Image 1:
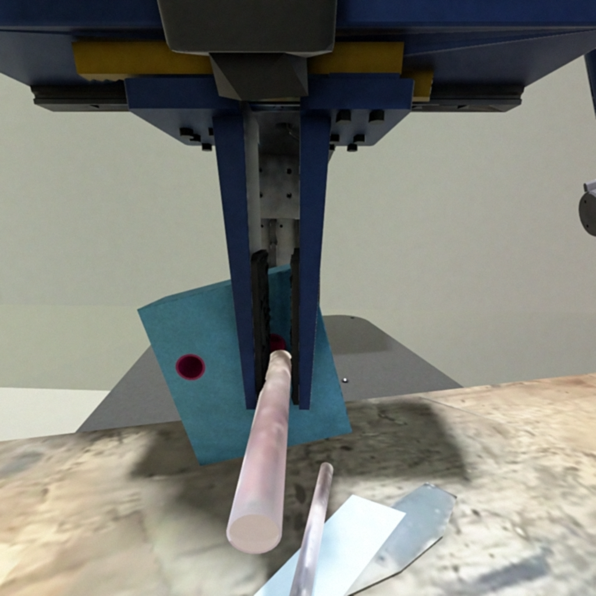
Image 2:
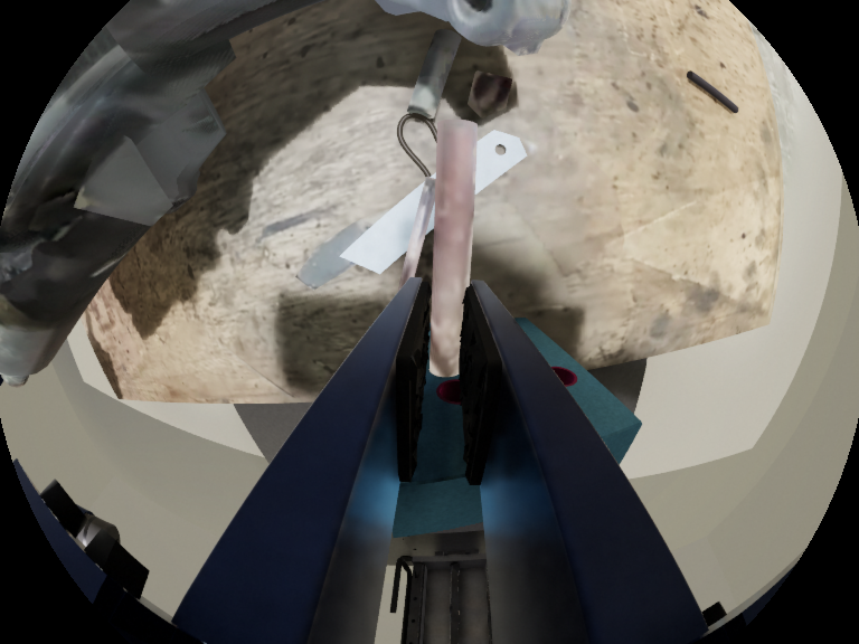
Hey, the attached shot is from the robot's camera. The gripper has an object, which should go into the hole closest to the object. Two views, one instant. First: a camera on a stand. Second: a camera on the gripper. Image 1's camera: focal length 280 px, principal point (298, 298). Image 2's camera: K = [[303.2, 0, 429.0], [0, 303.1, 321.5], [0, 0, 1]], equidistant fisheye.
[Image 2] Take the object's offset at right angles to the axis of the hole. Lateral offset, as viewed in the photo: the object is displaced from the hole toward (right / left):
Left

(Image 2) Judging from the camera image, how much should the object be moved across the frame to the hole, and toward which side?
4.5 mm toward the right

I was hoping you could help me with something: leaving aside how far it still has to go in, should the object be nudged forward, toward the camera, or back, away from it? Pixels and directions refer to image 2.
forward
